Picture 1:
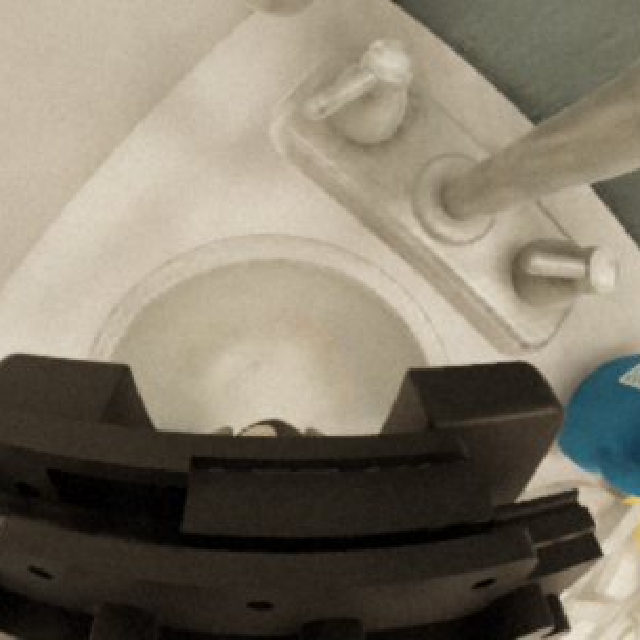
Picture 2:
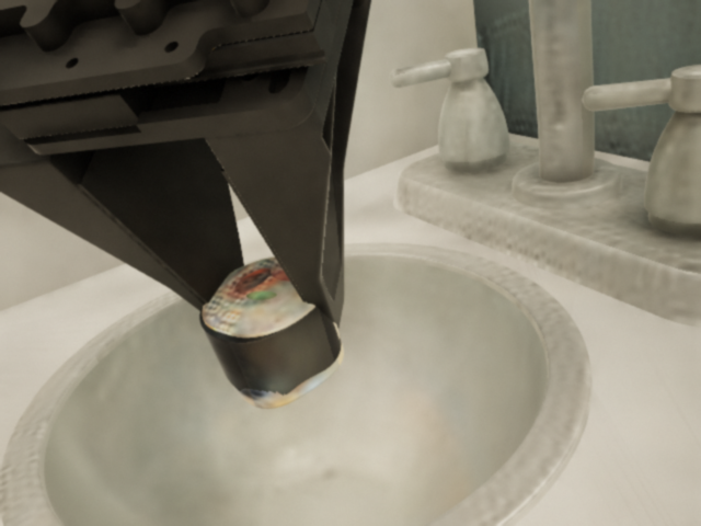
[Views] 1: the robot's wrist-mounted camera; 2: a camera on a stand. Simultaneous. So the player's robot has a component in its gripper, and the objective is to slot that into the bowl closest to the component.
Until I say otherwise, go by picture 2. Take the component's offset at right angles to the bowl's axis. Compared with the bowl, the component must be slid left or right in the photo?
Right
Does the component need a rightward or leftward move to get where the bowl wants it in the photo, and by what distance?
Rightward, 1.7 mm
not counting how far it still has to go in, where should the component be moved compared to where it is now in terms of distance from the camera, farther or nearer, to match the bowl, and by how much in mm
farther, 6.8 mm
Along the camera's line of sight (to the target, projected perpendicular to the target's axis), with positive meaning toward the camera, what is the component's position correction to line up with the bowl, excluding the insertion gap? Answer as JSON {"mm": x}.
{"mm": -6.8}
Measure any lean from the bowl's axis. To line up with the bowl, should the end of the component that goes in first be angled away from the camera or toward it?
toward
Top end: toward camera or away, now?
toward
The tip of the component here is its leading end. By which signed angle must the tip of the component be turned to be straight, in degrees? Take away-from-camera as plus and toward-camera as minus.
-6°
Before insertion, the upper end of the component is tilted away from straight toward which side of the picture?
Left
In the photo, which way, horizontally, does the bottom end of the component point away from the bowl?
Right
